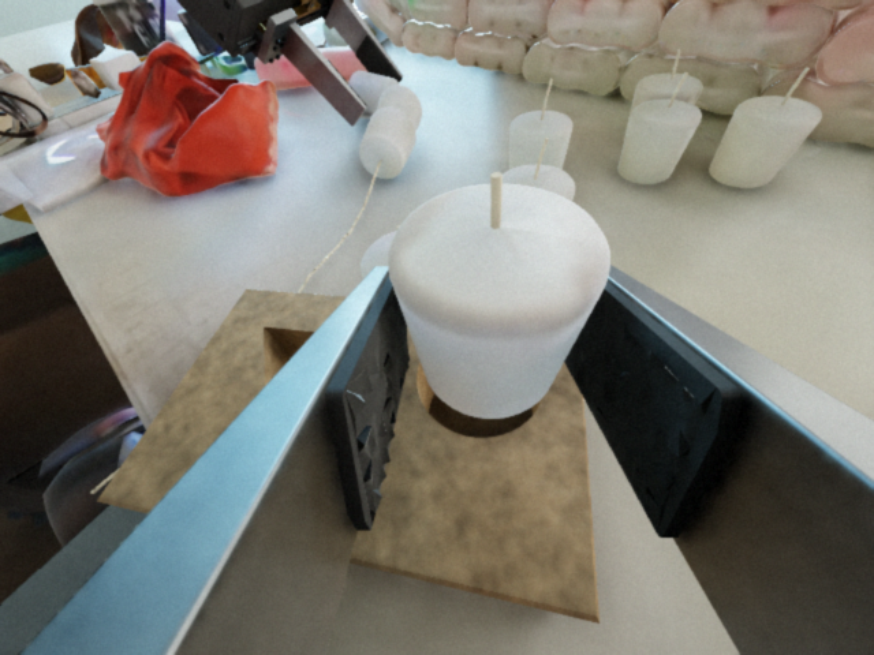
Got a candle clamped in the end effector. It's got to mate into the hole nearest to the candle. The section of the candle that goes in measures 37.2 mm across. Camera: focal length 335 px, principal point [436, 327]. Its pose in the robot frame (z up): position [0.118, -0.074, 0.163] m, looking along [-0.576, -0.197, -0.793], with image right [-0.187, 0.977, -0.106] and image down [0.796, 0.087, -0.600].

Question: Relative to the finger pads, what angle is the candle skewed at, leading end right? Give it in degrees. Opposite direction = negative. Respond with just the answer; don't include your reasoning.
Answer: 2
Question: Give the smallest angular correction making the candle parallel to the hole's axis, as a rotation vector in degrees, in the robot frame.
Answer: [1, 1, 0]
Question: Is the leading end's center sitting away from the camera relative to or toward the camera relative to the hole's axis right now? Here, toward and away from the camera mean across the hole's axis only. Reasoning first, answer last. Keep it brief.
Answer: Leading end at [487, 360], hole at [479, 374]
Gap along the axis ≈ 13.2 mm
Pushed straight in, it lands at [486, 384]
Its miss has a component of 9.1 px toward the camera
Scale that way ≈ 2.99 px/mm
Offset = 9.1 / 2.99 = 3.0 mm
Answer: Toward
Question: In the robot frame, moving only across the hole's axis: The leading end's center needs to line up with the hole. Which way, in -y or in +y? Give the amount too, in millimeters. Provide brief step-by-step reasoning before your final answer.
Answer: Move right ≈ -2.2 mm, along [-0.10, 0.99, 0.00]
Move away from the camera ≈ 3.0 mm, along [-0.99, -0.10, 0.00]
y: -2.2 × 0.99 + 3.0 × -0.1 = -2.5 mm
Answer: -y, 2.5 mm
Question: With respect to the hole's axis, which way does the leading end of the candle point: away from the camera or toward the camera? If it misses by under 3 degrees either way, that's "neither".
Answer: neither
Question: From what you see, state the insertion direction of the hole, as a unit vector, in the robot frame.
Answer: [0.00, 0.00, -1.00]
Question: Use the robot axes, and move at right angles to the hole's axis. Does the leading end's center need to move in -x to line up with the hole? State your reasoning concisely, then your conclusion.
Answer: Move right ≈ -2.2 mm, along [-0.10, 0.99, 0.00]
Move away from the camera ≈ 3.0 mm, along [-0.99, -0.10, 0.00]
x: -2.2 × -0.1 + 3.0 × -0.99 = -2.7 mm
Answer: Yes
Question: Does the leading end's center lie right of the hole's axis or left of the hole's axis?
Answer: Right
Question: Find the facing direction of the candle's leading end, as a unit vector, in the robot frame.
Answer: [0.02, -0.02, -1.00]
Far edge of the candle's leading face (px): [487, 312]
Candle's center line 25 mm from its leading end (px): [491, 295]
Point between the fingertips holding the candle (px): [486, 318]
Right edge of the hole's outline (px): [544, 376]
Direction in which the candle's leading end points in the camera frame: [0.08, 0.61, 0.79]
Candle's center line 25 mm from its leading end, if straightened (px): [488, 296]
